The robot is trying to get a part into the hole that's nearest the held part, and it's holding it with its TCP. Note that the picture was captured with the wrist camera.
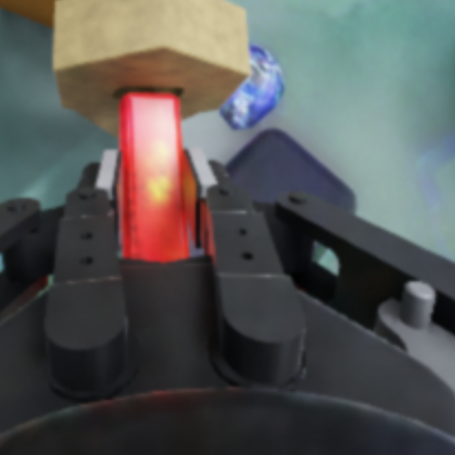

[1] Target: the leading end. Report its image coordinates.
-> (148, 95)

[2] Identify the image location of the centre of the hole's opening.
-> (148, 93)

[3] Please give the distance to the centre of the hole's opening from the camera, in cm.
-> 18.0 cm

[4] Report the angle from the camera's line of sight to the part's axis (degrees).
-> 69

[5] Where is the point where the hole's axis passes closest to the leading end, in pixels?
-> (148, 98)

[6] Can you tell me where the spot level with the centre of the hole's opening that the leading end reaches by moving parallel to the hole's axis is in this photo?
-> (148, 89)

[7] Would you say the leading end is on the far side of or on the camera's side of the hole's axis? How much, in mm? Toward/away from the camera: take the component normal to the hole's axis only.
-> Can't tell exactly from this view: probably between 9.0 mm to the camera's side and 2.0 mm to the far side. I'd look again from closer, or from another side.
